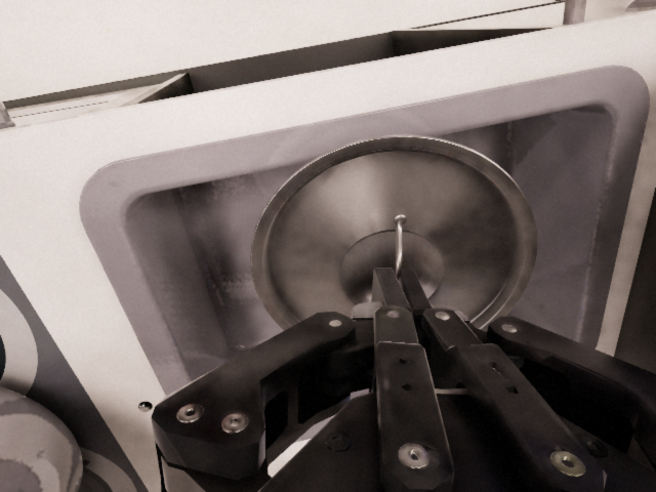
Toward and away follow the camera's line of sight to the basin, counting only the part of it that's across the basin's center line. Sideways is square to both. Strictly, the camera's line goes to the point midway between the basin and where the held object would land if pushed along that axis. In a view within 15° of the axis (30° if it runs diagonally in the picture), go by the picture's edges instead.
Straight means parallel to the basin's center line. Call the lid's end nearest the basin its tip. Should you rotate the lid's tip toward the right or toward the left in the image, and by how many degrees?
Toward the left, 12°
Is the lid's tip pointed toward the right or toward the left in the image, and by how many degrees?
Toward the right, 12°
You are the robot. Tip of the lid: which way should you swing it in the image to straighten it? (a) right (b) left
b
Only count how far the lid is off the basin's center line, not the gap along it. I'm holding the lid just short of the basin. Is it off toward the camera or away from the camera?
It's off toward the camera.
